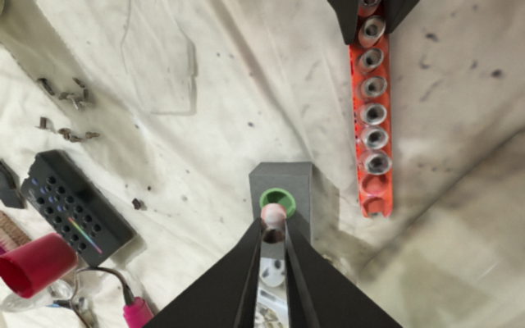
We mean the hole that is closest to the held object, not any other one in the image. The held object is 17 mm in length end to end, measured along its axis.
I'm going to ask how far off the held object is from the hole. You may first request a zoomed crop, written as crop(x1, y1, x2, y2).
crop(230, 160, 330, 260)
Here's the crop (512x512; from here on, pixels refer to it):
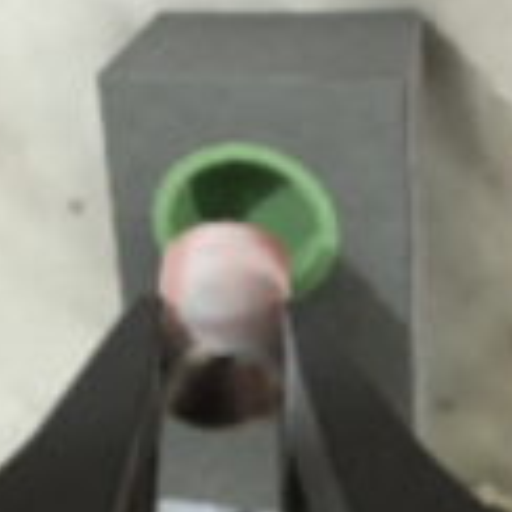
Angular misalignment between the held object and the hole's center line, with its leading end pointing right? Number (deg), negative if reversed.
-17
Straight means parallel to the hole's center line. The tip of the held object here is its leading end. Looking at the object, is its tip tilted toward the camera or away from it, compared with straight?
toward
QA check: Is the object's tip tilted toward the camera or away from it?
The tip is tilted 10° toward the camera.
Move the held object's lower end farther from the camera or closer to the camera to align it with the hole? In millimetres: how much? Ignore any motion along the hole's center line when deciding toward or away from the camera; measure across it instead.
farther, 0.2 mm
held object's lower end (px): [225, 267]
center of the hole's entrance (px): [243, 227]
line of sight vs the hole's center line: 31 deg
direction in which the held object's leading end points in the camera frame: [0.05, -0.54, 0.84]
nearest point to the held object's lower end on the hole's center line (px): [225, 268]
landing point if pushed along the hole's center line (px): [243, 226]
